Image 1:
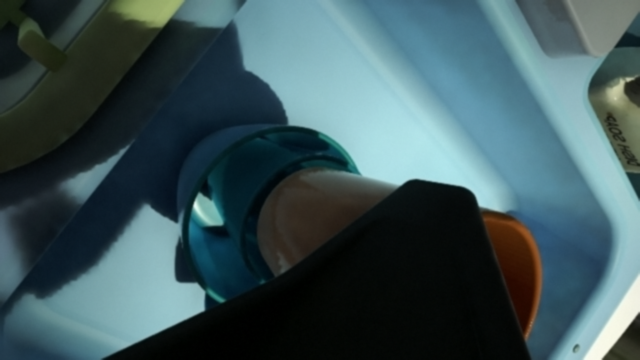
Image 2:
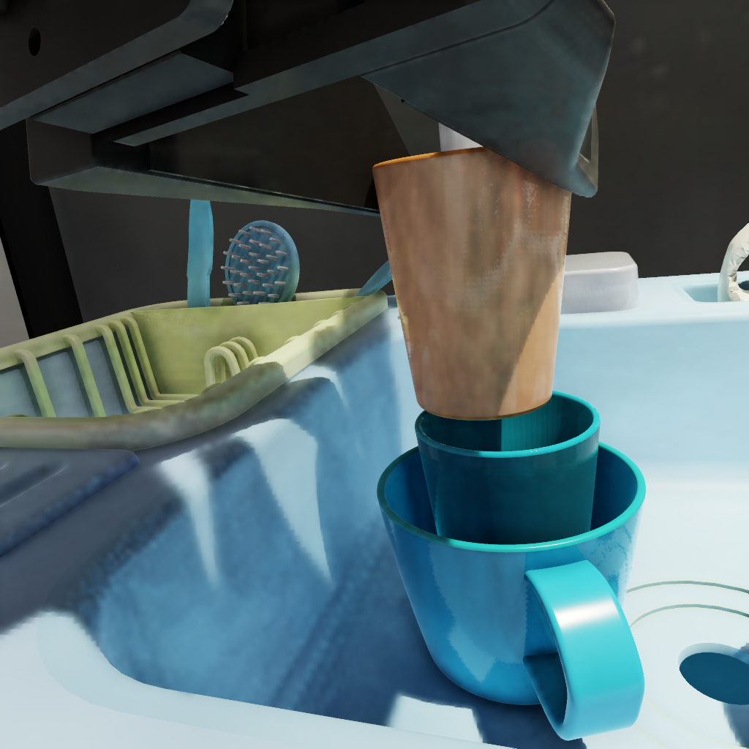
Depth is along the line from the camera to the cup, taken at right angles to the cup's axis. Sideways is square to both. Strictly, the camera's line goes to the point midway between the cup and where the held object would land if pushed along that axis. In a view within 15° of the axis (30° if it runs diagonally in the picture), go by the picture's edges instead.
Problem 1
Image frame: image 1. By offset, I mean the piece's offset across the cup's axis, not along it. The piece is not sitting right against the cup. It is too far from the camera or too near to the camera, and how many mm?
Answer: Too near to the camera, by 4.7 mm.
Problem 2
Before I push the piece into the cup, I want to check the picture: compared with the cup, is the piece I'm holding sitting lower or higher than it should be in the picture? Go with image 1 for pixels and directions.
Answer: higher
